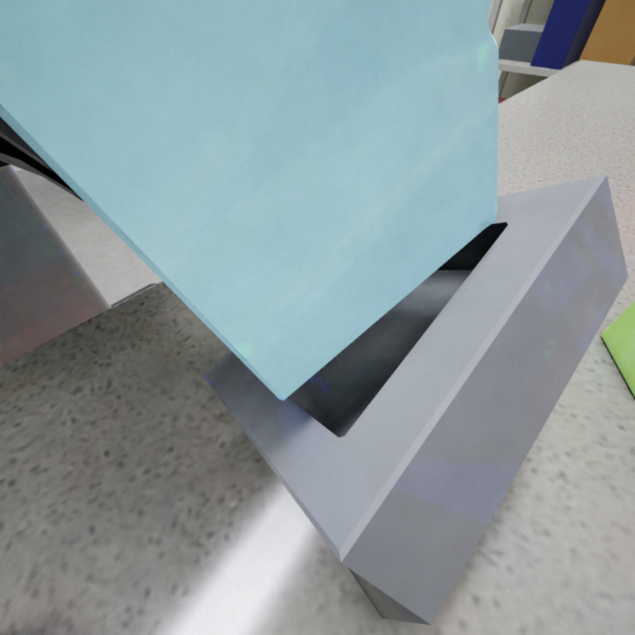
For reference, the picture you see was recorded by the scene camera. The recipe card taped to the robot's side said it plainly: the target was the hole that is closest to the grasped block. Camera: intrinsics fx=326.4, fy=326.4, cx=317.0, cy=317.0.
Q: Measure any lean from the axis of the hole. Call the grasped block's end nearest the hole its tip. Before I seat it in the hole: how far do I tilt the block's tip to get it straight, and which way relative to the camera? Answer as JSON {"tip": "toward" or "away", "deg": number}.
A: {"tip": "toward", "deg": 17.1}

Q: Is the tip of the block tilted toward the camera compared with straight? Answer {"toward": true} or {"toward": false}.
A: {"toward": false}

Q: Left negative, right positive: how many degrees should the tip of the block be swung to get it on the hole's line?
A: 8.4°

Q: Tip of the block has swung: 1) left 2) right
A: 1

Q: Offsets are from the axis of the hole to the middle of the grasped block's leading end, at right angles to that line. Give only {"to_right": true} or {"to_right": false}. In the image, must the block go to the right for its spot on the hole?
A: {"to_right": false}

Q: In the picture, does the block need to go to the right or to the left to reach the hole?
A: It needs to go to the left.

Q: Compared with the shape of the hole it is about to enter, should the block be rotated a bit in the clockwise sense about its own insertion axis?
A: No

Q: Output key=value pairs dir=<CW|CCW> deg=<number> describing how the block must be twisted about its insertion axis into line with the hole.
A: dir=CCW deg=10.5

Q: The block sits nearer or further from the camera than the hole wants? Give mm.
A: Nearer, 2.3 mm.
